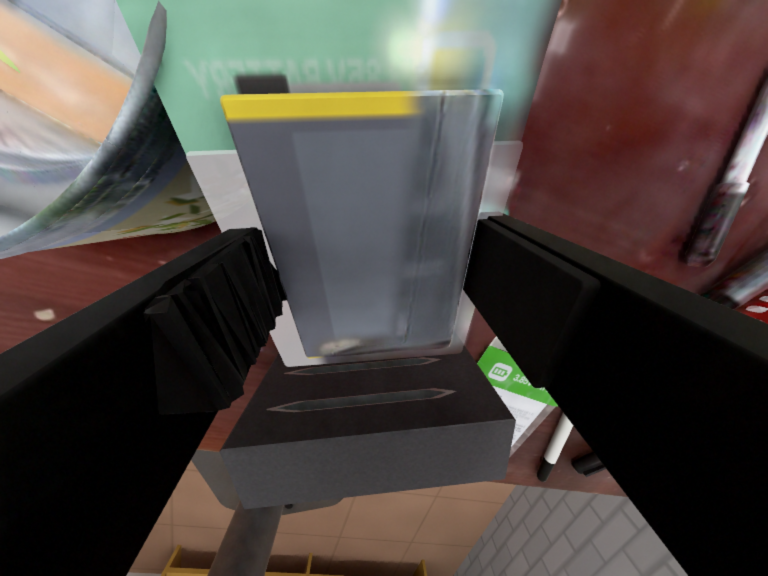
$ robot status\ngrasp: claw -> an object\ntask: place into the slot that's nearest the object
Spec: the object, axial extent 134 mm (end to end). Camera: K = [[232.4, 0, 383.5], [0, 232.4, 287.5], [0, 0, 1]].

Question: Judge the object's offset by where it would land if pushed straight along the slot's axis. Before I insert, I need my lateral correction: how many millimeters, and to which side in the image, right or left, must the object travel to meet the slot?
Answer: 8.3 mm, left

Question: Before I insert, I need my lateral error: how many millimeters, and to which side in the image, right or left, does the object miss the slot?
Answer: 8.3 mm, right

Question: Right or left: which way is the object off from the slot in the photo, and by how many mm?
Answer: Right, 8.3 mm

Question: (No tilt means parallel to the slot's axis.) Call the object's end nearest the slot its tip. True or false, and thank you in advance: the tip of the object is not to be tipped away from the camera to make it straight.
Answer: True
